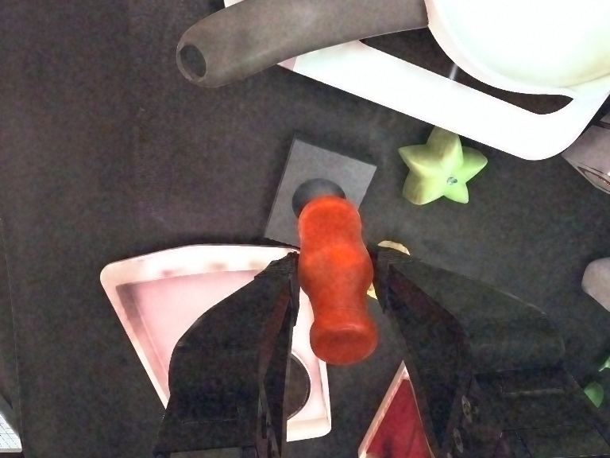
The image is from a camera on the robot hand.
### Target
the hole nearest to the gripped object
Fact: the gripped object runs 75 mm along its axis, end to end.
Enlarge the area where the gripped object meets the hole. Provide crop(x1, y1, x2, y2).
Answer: crop(200, 140, 450, 390)
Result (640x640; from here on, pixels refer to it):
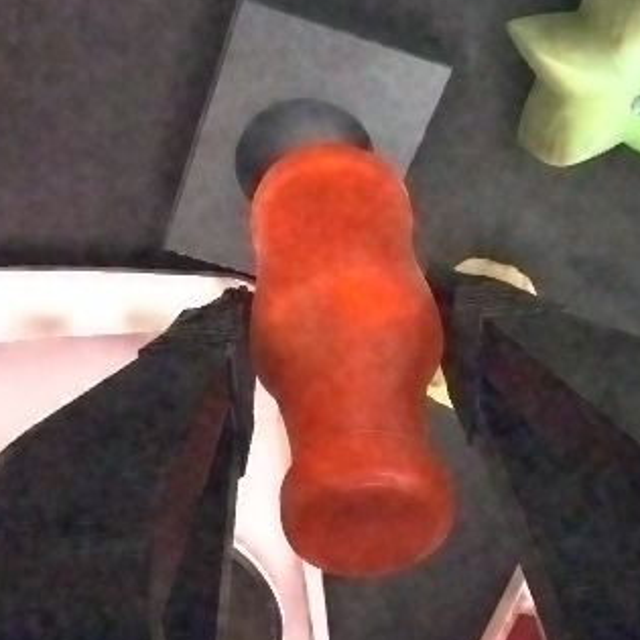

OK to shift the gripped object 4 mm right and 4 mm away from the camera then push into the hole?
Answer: No. That move goes the wrong way. Tilt the gripped object's rear end 3.8 degrees towards the camera, pivoting on its leading end. Move the gripped object 4 mm left and 4 mm away from the camera. Then slide it straight in.

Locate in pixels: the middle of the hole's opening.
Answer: (304, 163)

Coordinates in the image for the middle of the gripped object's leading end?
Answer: (329, 207)

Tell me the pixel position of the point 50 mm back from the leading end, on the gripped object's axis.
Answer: (353, 387)

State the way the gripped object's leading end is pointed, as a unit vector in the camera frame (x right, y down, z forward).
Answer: [-0.01, -0.53, 0.85]

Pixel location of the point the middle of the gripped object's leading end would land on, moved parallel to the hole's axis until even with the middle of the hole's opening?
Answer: (322, 146)

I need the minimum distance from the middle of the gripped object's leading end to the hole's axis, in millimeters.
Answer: 6 mm
